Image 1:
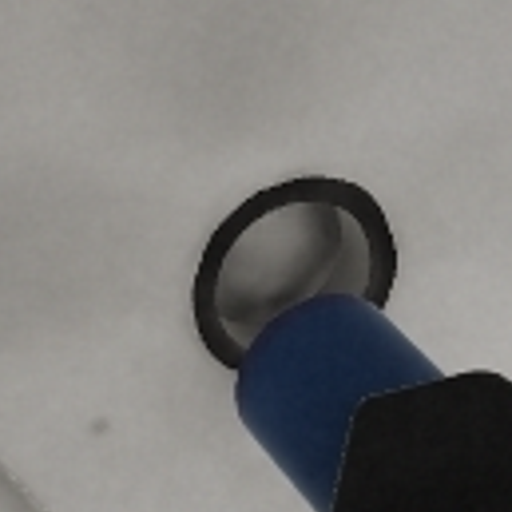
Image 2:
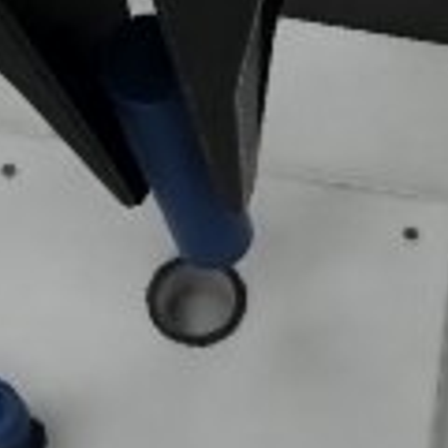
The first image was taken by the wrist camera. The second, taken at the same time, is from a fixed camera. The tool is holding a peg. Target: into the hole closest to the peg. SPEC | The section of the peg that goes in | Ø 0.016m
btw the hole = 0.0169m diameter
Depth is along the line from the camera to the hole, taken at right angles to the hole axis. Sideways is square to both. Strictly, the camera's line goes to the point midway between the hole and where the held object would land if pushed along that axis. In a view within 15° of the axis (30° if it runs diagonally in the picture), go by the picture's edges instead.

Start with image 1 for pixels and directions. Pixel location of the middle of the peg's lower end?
(314, 370)

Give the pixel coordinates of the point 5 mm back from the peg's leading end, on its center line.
(340, 398)

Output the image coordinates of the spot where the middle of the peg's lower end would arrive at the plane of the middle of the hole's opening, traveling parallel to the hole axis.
(230, 277)

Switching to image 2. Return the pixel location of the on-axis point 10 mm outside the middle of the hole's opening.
(190, 276)

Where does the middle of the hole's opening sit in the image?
(196, 298)

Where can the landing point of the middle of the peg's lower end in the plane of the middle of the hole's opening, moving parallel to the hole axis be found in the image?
(223, 281)

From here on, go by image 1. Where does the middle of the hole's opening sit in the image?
(296, 281)

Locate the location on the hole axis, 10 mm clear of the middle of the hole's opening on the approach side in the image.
(338, 325)

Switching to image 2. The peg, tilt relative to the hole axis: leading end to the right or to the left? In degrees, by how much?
4° right

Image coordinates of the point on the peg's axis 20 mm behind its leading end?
(194, 176)

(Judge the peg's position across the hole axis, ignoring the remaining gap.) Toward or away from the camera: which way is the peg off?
Away from the camera

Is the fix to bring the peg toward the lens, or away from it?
Toward the lens, 2.8 mm.

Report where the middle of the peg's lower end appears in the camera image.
(214, 234)

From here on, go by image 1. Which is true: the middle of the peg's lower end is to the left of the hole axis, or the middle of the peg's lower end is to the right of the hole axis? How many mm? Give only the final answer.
4.5 mm left
